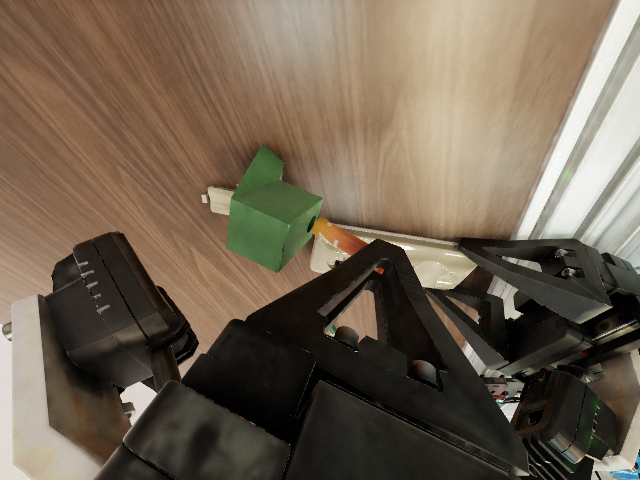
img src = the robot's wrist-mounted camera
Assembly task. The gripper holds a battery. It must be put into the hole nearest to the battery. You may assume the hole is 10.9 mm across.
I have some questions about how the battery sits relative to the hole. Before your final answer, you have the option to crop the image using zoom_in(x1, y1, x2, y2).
zoom_in(280, 180, 380, 280)
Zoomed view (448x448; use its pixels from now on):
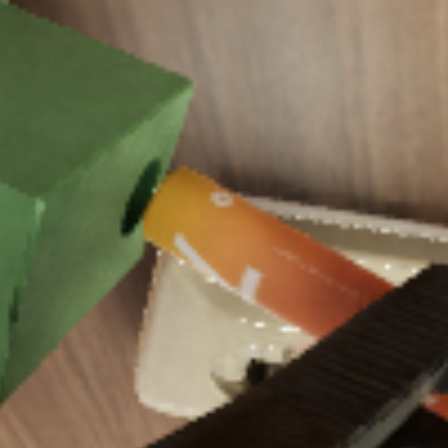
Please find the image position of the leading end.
[163, 201]
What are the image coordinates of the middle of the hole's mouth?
[141, 197]
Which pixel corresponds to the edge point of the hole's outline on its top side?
[158, 157]
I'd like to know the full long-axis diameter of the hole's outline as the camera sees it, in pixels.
87 px
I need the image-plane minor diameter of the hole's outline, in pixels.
20 px
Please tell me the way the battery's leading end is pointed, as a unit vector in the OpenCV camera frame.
[-0.82, -0.49, 0.29]
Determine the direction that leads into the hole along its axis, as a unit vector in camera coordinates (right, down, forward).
[-0.90, -0.41, 0.17]
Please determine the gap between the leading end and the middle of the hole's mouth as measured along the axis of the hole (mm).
3.6 mm
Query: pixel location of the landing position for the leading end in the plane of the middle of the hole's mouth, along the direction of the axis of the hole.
[137, 190]
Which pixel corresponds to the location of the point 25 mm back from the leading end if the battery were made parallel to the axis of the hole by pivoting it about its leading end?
[352, 284]
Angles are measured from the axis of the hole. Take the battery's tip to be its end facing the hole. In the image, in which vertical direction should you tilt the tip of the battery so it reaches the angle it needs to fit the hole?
Down
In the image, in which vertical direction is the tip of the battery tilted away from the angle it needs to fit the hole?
Up
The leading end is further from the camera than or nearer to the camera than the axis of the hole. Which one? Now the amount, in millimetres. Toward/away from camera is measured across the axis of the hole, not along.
Can't tell exactly from this view: probably between 10.0 mm nearer and 1.0 mm further. A closer look or another angle would help.
